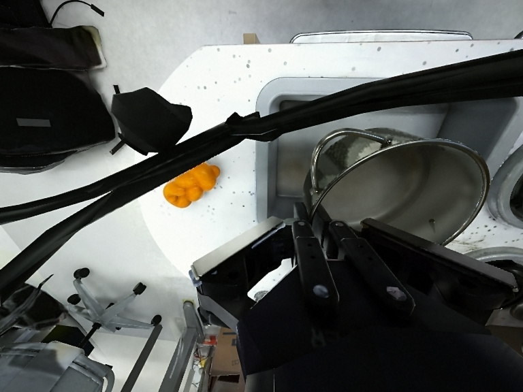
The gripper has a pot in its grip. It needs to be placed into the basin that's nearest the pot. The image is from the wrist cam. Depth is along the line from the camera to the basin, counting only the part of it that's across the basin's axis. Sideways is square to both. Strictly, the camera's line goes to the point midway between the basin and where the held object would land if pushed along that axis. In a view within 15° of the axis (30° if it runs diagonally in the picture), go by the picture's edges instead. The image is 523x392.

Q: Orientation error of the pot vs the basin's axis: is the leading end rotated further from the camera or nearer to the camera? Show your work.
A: Leading end at (357, 182)
50 mm back along its center line: (383, 212)
If it were straight, that would be at (378, 208)
The difference has a component of 6.5 px further from the camera
At about 1.0 px/mm, that's 6.5 / 1.0 = 6.5 mm
Its tail end leans asin(6.5 / 50) = 7° that way, so its leading end points nearer to the camera
Answer: nearer
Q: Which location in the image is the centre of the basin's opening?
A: (368, 175)
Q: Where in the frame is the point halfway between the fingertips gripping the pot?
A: (307, 212)
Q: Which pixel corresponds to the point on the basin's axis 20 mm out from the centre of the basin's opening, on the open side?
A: (375, 182)
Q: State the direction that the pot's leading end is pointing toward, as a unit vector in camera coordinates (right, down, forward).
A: [-0.02, -0.55, 0.83]
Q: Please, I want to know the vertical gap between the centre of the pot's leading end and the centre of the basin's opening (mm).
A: 19.4 mm
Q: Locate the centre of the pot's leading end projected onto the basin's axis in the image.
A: (375, 182)
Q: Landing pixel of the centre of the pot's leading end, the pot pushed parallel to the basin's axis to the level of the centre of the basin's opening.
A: (351, 175)
